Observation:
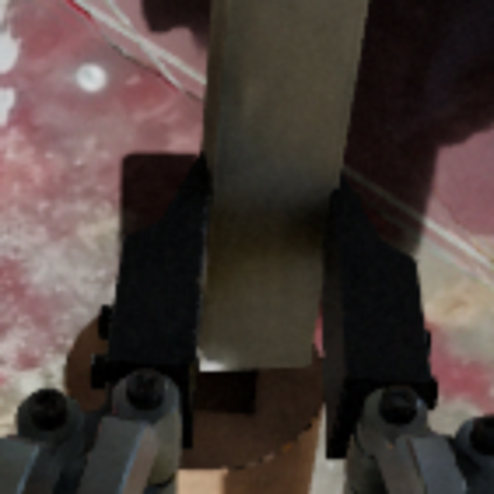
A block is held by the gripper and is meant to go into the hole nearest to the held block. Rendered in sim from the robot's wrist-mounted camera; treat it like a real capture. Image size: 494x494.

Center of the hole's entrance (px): (195, 369)
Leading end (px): (249, 338)
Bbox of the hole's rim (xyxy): [125, 327, 260, 415]
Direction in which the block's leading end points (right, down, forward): [-0.13, 0.76, 0.64]
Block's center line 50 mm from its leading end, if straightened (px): (267, 132)
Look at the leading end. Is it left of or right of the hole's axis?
Right
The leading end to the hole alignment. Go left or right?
Left
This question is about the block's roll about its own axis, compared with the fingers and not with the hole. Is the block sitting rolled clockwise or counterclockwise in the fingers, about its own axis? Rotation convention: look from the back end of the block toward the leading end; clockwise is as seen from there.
Counterclockwise
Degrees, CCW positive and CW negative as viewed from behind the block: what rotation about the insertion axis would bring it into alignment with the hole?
-12.1°
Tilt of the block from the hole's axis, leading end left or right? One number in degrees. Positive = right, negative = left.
-0.8
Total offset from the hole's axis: 1.11 cm
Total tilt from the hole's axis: 1.1°
